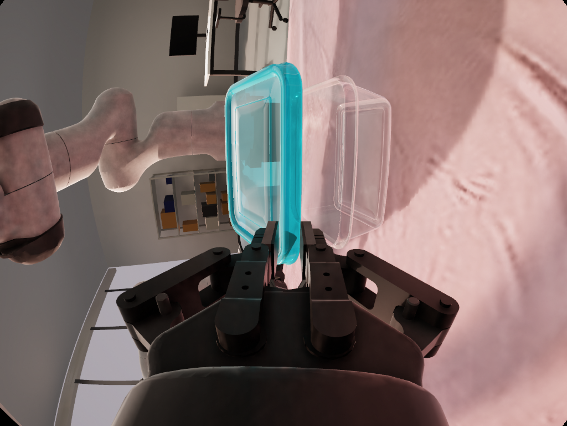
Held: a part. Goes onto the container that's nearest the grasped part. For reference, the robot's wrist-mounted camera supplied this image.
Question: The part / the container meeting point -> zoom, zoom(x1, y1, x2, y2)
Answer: zoom(120, 60, 400, 340)
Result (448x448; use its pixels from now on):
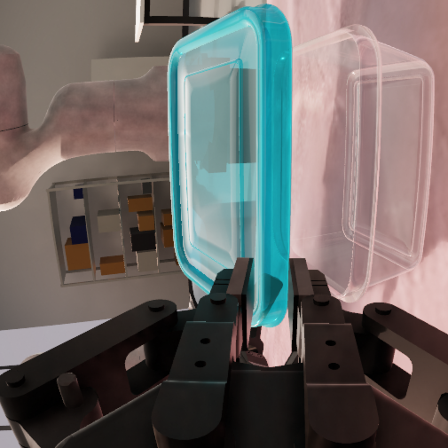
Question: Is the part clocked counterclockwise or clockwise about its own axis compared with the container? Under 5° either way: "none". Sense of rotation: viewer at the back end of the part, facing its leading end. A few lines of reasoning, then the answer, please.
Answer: Across its leading end, its midline runs from (223, 22) to (227, 298)
Matched to the container, that would run from (222, 22) to (228, 298)
So it's rolled about 0°
Answer: none
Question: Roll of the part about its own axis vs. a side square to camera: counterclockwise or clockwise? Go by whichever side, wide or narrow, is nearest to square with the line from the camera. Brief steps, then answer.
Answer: Across its leading end, its midline runs from (223, 22) to (227, 298)
Square to the camera, that would run from (215, 27) to (235, 303)
So it's rolled about 7° clockwise
Answer: Clockwise
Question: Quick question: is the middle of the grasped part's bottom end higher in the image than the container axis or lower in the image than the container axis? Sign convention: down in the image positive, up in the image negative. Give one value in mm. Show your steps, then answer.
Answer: Leading end at (223, 165), container at (307, 161)
Gap along the axis ≈ 47.1 mm
Pushed straight on, it lands at (308, 162)
Its miss has a component of 1.4 px down in the image
Scale that way ≈ 1.83 px/mm
Offset = 1.4 / 1.83 = 0.8 mm
Answer: 0.8
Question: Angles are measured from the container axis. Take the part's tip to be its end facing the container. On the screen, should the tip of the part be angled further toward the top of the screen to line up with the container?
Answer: No
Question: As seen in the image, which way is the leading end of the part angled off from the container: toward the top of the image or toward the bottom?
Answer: top
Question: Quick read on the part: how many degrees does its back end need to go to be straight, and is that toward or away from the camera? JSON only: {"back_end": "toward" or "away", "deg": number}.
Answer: {"back_end": "away", "deg": 13}
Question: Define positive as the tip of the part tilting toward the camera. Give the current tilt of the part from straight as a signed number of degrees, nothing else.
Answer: -13
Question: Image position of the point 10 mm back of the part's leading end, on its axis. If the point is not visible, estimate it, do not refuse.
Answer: (205, 166)
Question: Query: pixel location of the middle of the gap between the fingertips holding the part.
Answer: (270, 286)
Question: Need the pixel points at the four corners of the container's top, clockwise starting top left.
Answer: (273, 54), (361, 19), (349, 312), (272, 251)
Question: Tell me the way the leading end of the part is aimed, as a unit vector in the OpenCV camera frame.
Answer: [0.84, -0.17, 0.52]
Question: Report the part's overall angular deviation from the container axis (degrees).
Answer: 13°
